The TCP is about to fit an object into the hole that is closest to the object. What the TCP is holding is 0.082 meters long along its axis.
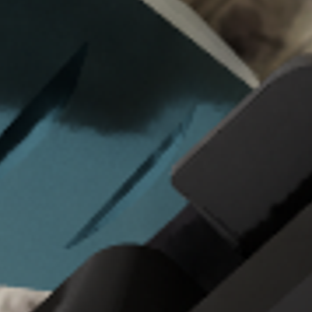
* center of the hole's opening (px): (138, 184)
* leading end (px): (185, 198)
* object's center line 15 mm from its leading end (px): (219, 244)
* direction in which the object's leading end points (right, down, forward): [-0.60, -0.59, 0.55]
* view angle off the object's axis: 66°
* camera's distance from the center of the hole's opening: 16.0 cm
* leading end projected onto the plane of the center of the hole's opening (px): (161, 164)
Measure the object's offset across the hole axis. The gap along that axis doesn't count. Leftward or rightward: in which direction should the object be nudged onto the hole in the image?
Leftward
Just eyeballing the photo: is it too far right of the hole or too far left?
It's too far right.
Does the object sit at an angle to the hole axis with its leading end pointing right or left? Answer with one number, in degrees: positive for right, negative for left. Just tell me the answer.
-2
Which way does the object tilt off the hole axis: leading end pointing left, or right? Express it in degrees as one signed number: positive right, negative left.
-2
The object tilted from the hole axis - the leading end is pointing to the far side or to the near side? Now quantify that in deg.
7° to the near side
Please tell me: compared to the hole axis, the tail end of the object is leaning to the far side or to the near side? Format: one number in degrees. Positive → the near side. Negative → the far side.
-7
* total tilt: 7°
